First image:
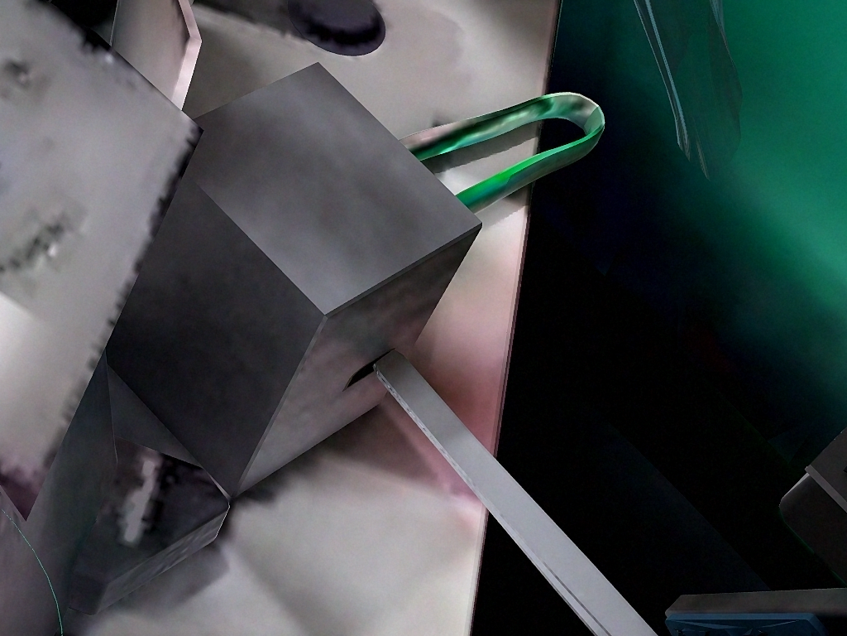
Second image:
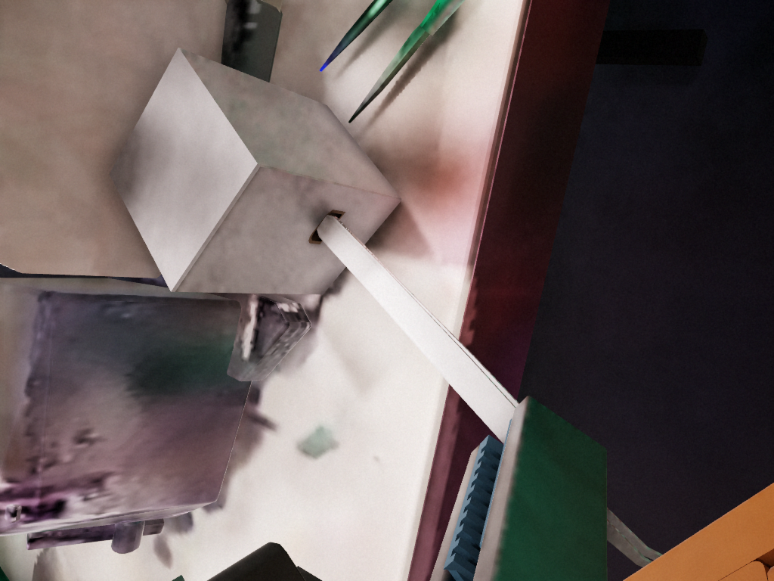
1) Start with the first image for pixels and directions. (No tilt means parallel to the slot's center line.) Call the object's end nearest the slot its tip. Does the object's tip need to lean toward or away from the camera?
It needs to lean away from the camera.
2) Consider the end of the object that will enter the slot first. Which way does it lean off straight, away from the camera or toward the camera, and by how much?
Toward the camera, 9°
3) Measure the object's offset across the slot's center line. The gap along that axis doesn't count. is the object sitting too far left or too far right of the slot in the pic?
too far right
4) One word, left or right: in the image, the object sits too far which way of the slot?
right
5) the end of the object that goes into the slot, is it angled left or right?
right
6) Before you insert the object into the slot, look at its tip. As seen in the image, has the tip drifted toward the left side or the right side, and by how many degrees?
The right side, 3 degrees
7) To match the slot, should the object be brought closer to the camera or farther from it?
Farther
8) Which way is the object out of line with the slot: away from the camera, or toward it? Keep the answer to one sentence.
It is out of line toward the camera.
